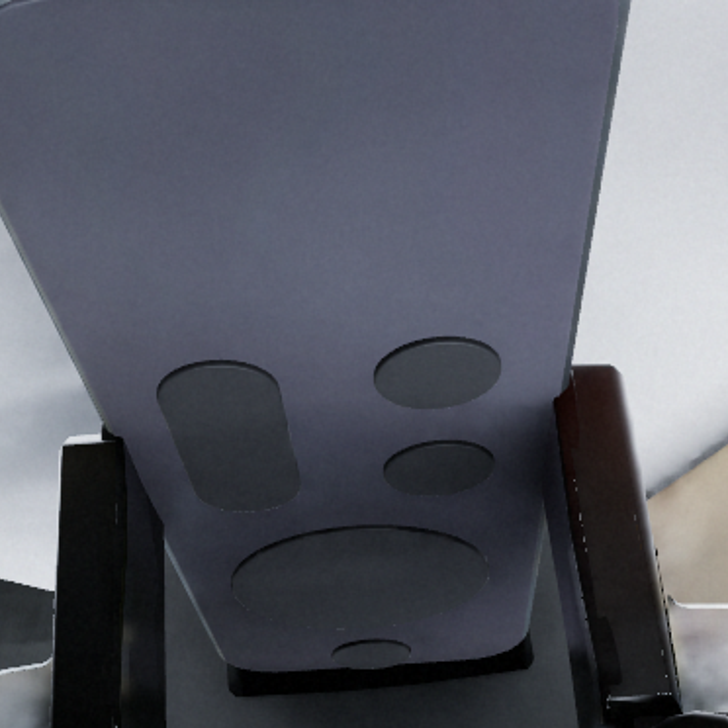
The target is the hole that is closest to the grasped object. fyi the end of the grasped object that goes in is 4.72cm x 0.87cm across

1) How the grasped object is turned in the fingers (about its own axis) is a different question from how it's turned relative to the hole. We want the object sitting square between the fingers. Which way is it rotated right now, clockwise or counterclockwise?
Right now it's rotated clockwise, by 1.5°.
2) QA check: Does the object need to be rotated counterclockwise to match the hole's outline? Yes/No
Yes
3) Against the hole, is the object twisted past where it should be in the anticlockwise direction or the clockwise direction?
clockwise
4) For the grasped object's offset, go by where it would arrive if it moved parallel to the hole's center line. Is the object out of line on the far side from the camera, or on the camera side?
On the far side from the camera, 1 mm.
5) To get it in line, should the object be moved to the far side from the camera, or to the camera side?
To the camera side, 1 mm.
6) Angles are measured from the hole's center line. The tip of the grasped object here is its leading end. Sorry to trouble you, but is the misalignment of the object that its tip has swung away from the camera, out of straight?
Yes
